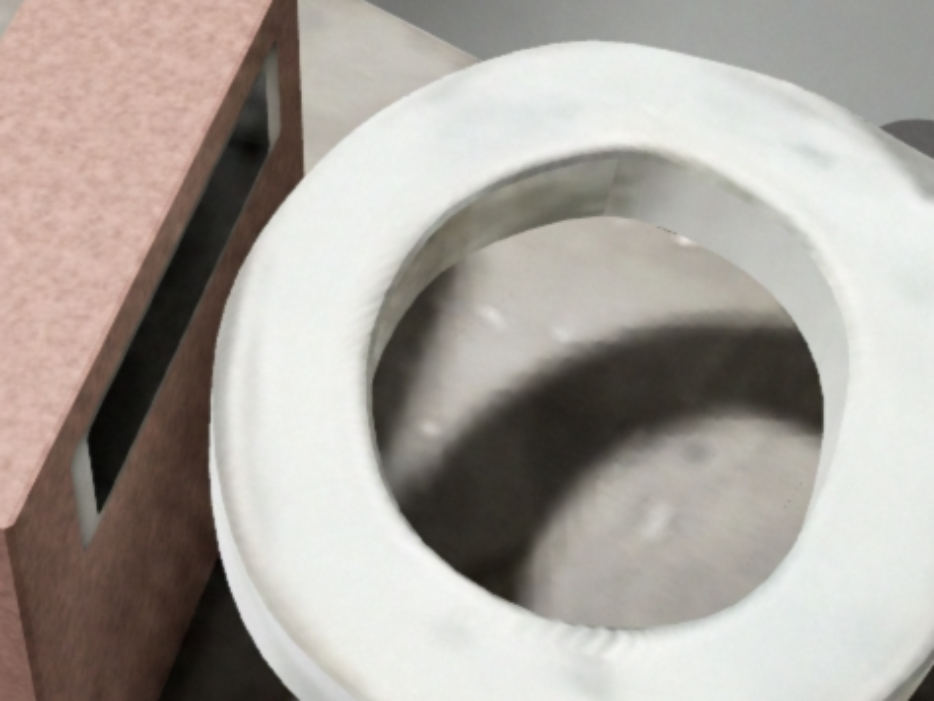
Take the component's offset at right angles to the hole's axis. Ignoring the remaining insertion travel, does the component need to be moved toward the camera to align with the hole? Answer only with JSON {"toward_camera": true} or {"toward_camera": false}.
{"toward_camera": false}
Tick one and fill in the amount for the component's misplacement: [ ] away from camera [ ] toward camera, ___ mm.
Toward camera, 2.3 mm
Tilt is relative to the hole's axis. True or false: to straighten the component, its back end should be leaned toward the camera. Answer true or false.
true
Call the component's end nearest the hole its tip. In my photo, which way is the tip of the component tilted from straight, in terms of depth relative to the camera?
Toward the camera
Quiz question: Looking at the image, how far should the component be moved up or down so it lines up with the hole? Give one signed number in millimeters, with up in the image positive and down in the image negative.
+6.2 mm
